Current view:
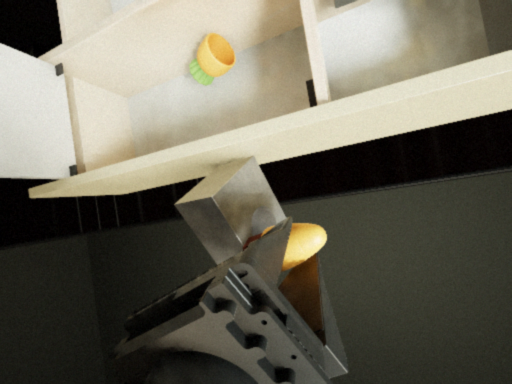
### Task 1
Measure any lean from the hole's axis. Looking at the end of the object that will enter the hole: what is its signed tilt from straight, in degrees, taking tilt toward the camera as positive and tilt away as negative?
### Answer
-4°
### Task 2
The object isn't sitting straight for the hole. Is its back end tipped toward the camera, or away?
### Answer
Toward
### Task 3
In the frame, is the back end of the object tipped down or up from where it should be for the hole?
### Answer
up
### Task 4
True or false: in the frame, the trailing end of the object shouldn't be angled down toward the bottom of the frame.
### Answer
False
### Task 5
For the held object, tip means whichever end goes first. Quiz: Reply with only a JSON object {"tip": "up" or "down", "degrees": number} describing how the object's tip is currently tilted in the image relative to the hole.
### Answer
{"tip": "down", "degrees": 13}
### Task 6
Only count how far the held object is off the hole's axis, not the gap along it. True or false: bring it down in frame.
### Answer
False
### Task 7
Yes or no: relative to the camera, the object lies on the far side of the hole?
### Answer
No
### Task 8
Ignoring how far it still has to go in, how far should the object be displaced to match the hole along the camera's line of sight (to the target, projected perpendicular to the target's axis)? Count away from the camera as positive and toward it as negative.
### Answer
+18.6 mm
